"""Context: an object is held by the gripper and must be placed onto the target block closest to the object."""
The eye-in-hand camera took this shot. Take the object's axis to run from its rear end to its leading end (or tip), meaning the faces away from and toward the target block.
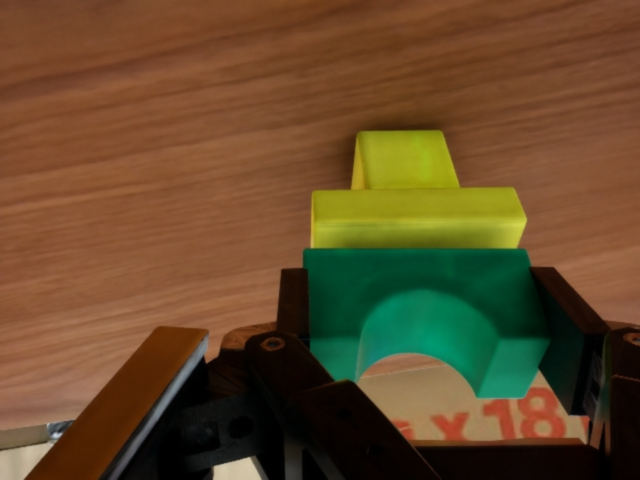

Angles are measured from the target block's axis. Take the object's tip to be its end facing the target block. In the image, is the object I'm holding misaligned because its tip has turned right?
Yes

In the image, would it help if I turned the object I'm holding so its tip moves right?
No

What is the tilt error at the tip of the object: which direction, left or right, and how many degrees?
Right, 2°

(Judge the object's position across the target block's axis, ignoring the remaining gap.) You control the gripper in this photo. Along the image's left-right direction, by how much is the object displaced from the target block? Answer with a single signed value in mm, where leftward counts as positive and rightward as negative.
+3.3 mm

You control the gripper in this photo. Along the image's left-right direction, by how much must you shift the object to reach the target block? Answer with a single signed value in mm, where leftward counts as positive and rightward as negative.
-3.3 mm

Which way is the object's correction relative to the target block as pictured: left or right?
Right
